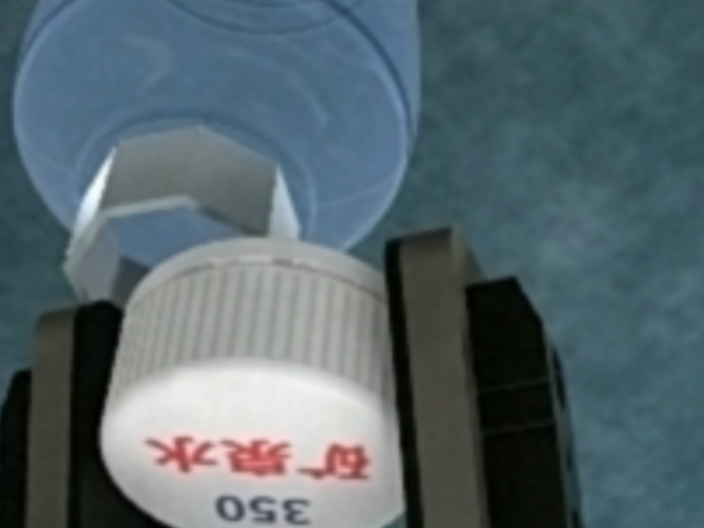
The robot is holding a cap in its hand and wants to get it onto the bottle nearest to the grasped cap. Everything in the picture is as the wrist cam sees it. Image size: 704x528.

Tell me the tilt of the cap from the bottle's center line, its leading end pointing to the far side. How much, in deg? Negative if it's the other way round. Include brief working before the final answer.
If it were straight, the cap would be seen about 47° from end-on
It's seen about 50° from end-on
Its tail end leans 50 - 47 = 3° to the far side, so its leading end points to the near side
So: -3
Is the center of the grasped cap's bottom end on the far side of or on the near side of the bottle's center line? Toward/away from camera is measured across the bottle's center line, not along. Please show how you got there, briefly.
Leading end at (275, 344), bottle at (175, 284)
Gap along the axis ≈ 12.6 mm
Pushed straight on, it lands at (285, 265)
Its miss has a component of 36.4 px to the near side
Scale that way ≈ 6.17 px/mm
Offset = 36.4 / 6.17 = 5.9 mm
So: Near side
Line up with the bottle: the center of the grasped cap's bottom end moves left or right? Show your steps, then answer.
Leading end at (275, 344), bottle at (175, 284)
Gap along the axis ≈ 12.6 mm
Pushed straight on, it lands at (285, 265)
Its miss has a component of 104.8 px right
Scale that way ≈ 8.55 px/mm
Offset = 104.8 / 8.55 = 12.3 mm
So: Left
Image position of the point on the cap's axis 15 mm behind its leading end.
(260, 458)
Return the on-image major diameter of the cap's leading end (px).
306 px
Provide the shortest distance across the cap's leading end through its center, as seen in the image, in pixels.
196 px
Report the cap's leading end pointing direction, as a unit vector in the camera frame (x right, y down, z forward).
[0.10, -0.79, 0.60]
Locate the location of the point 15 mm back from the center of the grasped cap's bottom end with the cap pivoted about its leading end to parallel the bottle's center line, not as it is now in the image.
(262, 453)
